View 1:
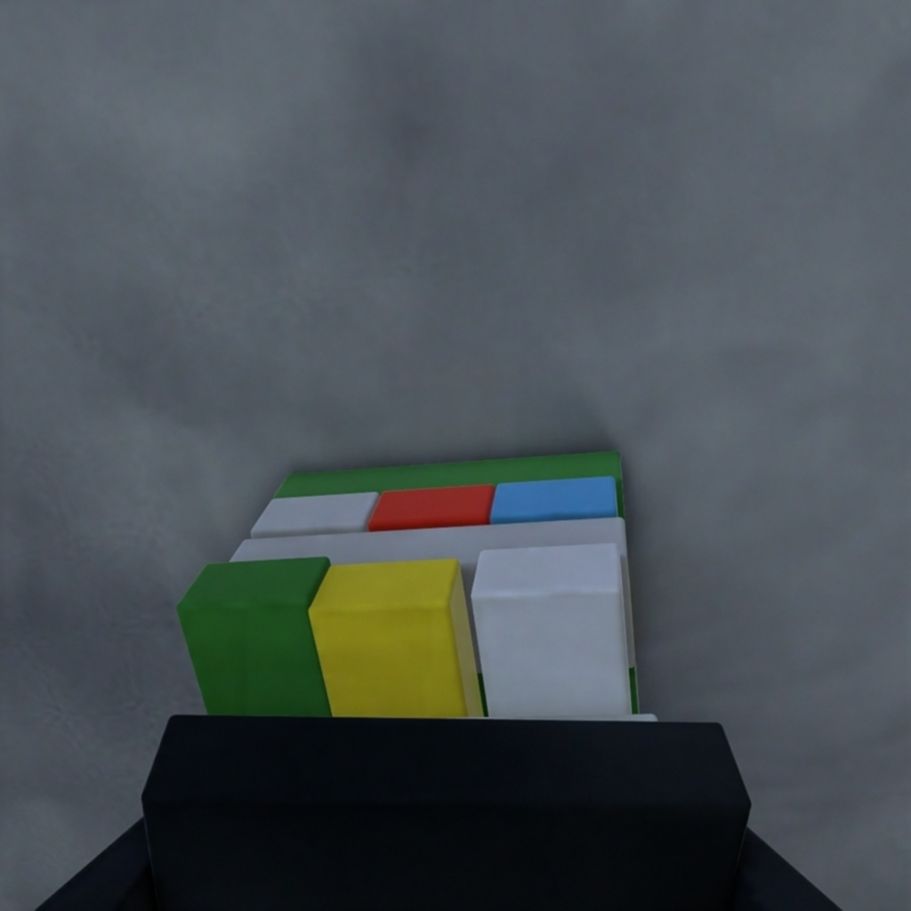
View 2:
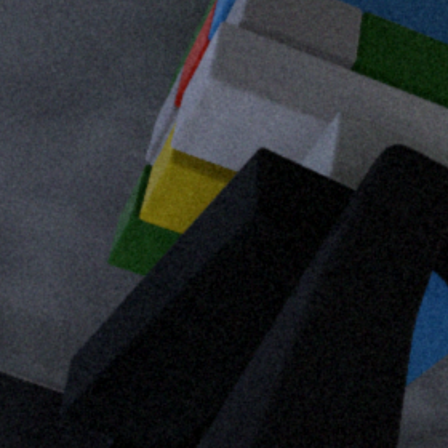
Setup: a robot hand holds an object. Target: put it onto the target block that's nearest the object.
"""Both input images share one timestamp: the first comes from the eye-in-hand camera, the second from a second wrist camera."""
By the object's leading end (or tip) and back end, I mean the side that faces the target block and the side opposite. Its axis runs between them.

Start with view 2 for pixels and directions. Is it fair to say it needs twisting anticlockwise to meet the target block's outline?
Yes

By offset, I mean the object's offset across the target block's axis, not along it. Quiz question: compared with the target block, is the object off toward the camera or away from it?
Toward it

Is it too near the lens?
Yes

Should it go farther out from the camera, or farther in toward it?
Farther out from the camera, 8.6 mm.

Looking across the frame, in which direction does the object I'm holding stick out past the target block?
To the right.

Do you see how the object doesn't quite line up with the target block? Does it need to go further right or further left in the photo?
It needs to go further left.

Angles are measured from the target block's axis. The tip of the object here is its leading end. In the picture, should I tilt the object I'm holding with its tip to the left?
No

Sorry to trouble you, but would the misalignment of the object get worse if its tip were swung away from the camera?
Yes

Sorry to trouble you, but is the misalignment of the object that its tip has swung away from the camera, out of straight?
Yes

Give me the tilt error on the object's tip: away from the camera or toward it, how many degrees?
Away from the camera, 7°
